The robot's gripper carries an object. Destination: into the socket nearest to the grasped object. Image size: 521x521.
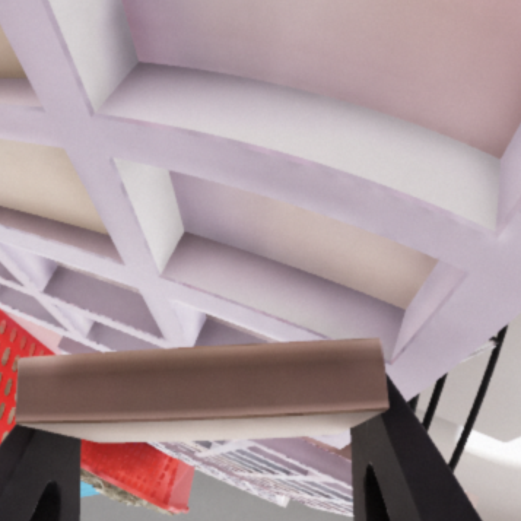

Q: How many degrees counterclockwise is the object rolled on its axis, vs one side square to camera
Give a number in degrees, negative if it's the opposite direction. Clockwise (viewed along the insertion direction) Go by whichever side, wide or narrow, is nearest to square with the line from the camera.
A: 5.9

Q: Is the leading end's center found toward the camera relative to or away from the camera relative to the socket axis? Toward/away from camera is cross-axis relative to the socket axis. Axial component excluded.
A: away

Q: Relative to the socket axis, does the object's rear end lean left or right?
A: right

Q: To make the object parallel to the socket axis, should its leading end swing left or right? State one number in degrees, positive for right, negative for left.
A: 25.7
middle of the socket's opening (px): [275, 270]
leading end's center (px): [205, 375]
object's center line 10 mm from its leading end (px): [207, 432]
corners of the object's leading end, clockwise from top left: [16, 357], [382, 336], [336, 387], [98, 398]
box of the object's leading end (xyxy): [16, 336, 382, 398]
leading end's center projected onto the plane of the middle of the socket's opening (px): [252, 272]
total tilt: 25.7°
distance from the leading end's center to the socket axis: 5.7 mm
